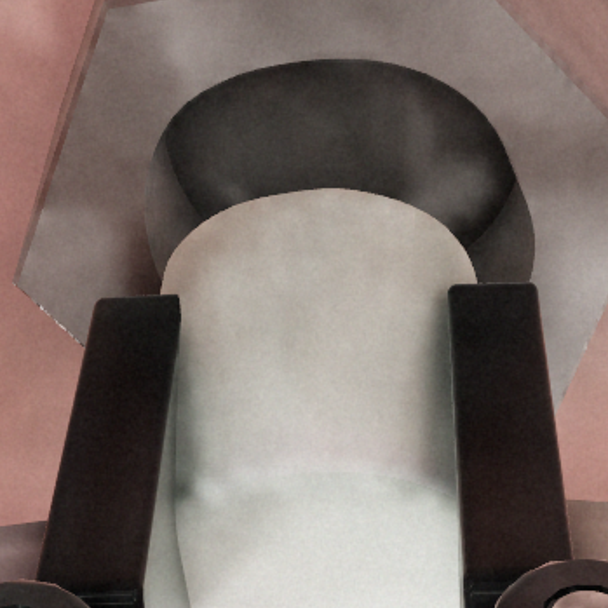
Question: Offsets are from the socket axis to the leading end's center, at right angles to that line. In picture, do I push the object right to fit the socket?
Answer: Yes
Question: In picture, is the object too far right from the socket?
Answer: No
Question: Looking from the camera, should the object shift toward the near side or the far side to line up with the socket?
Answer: Near side
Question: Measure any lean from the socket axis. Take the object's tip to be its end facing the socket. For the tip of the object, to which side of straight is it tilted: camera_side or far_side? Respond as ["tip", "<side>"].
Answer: ["tip", "camera_side"]
